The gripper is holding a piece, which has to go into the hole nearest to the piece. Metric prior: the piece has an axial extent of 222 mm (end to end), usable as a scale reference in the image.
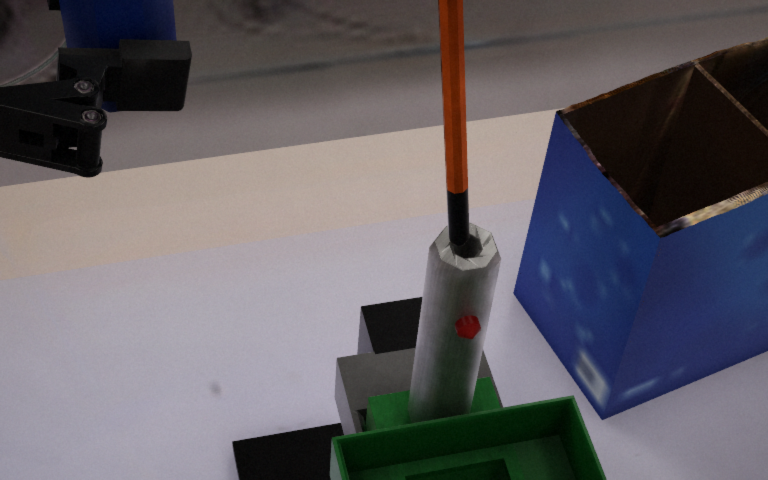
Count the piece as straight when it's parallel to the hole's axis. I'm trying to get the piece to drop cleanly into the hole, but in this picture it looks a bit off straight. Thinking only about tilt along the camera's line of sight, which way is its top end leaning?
Away from the camera
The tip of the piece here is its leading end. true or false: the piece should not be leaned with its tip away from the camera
false
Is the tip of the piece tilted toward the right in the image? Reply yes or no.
yes
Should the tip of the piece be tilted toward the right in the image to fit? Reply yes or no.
no
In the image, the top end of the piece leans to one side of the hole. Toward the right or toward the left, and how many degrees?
Toward the left, 8°
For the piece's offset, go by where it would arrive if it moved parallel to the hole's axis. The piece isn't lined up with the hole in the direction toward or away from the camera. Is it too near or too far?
Too near
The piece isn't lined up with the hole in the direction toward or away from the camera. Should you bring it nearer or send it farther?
Farther
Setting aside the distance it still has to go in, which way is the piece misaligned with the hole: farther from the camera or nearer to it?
Nearer
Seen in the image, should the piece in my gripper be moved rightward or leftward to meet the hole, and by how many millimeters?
Rightward, 2.7 mm
